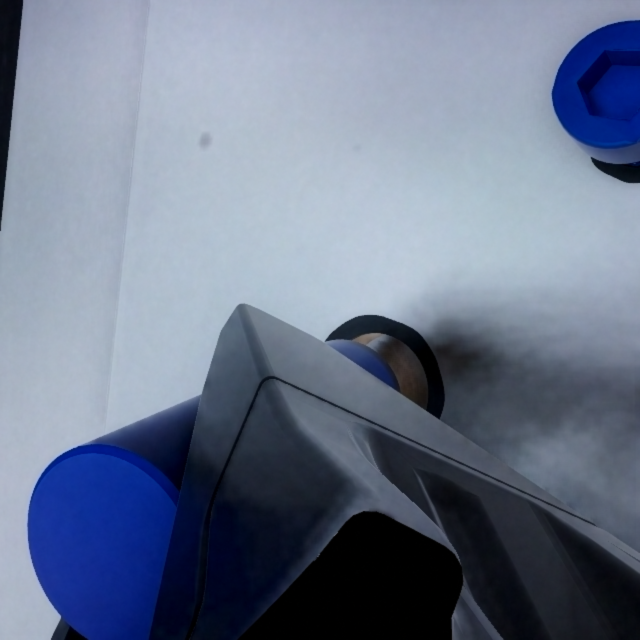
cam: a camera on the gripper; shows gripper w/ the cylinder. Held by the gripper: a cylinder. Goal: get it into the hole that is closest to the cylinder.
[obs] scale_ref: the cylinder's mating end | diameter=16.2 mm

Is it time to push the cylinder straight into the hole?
Not yet. Swing the cylinder's tail end 10° toward the top of the picture and 6° to the far side, pivoting on its leading end. Then push it straight in.
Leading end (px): (345, 397)
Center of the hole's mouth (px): (373, 391)
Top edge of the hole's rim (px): (365, 333)
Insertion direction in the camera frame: [0.51, 0.03, 0.86]
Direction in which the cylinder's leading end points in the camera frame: [0.38, -0.13, 0.91]
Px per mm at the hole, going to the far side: 6.1
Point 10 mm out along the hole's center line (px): (340, 395)
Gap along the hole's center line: 8.9 mm
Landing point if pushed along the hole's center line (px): (374, 393)
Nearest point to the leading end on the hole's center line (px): (344, 394)
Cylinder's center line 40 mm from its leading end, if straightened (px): (129, 426)
